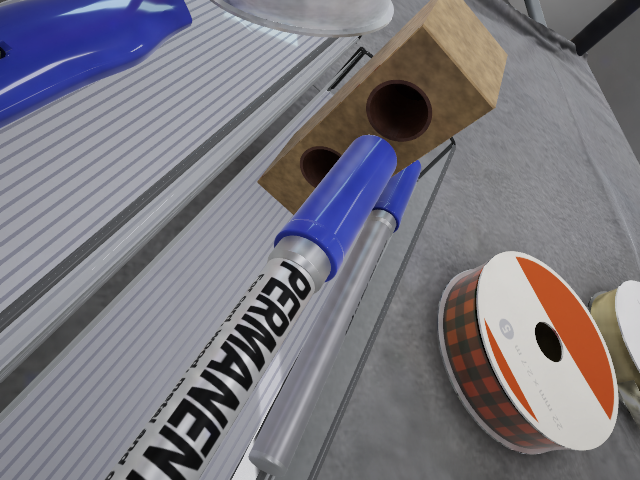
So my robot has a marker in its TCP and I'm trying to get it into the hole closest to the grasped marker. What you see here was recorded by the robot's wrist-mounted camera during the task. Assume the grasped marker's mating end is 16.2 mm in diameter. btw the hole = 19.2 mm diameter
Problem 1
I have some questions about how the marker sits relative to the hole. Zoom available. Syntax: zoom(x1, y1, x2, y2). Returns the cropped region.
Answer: zoom(170, 30, 480, 340)
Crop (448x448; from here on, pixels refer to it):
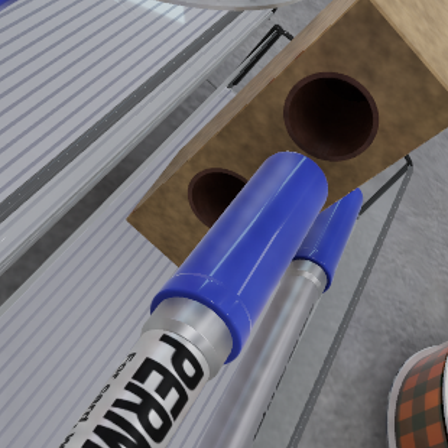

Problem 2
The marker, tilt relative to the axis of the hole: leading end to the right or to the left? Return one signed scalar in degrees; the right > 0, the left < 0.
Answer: 4

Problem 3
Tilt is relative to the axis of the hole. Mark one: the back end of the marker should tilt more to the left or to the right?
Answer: right

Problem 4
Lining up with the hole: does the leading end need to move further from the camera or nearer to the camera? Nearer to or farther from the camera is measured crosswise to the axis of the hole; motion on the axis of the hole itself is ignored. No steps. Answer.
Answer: nearer

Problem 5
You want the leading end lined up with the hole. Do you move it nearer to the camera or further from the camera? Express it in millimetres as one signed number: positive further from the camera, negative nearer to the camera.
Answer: -7
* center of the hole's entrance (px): [329, 118]
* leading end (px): [293, 183]
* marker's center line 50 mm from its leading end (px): [185, 341]
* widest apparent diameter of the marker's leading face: 73 px
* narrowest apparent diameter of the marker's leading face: 59 px

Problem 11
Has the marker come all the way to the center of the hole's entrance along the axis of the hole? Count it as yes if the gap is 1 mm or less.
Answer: no
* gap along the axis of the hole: 18 mm
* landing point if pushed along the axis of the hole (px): [316, 140]
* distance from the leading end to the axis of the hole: 7 mm
